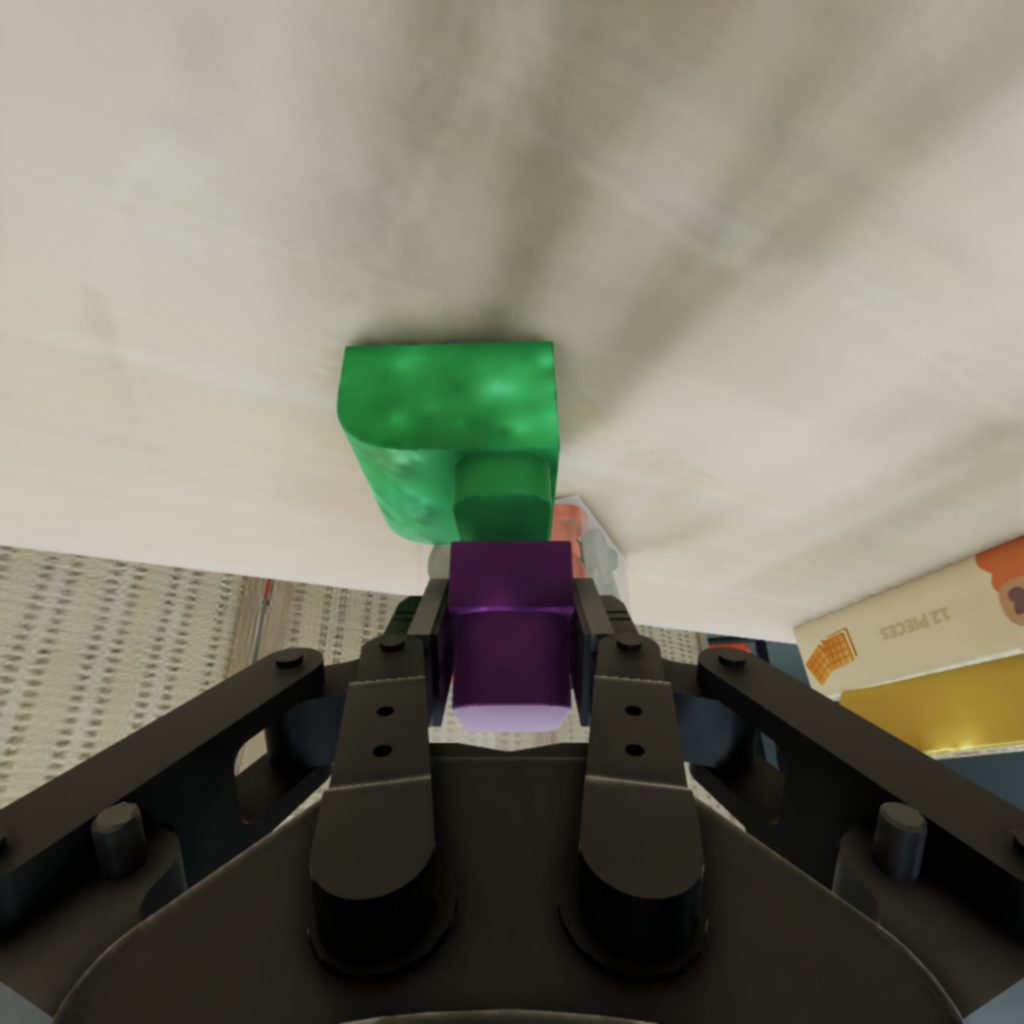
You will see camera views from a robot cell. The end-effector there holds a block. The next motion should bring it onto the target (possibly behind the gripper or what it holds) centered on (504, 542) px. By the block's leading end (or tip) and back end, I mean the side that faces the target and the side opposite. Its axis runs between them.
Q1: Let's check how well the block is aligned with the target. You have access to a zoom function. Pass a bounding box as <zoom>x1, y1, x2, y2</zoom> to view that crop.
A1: <zoom>330, 440, 670, 780</zoom>
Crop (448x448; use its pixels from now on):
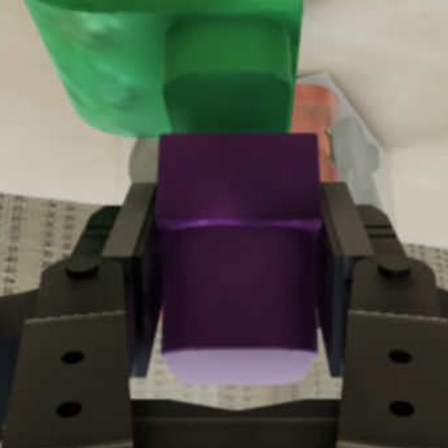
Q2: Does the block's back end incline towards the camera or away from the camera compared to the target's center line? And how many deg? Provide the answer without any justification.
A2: 1° away
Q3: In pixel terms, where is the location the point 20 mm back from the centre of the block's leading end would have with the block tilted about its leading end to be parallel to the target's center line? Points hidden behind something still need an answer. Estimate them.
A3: [240, 275]
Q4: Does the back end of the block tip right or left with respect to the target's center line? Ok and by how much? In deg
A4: 1° left
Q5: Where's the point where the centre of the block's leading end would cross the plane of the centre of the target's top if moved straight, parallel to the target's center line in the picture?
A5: [237, 139]
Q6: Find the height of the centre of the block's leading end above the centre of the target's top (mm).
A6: 12.1
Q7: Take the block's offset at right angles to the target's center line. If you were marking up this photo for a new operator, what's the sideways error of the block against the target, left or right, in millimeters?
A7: Right, 1.9 mm
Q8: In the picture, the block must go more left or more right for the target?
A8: More left
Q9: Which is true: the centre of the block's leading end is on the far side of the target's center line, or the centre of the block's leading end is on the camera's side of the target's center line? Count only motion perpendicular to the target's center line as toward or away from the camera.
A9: far side
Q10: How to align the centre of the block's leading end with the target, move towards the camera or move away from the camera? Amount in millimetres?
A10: 3.0 mm towards
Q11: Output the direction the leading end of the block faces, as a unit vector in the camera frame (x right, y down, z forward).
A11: [-0.01, -0.89, 0.45]
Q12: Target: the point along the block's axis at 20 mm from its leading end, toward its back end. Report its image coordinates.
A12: [239, 276]
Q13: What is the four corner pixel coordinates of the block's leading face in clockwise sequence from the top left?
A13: [158, 132], [318, 132], [296, 227], [181, 228]
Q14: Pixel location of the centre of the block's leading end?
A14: [238, 188]
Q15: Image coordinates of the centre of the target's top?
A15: [229, 134]
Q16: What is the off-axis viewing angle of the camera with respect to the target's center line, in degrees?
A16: 65
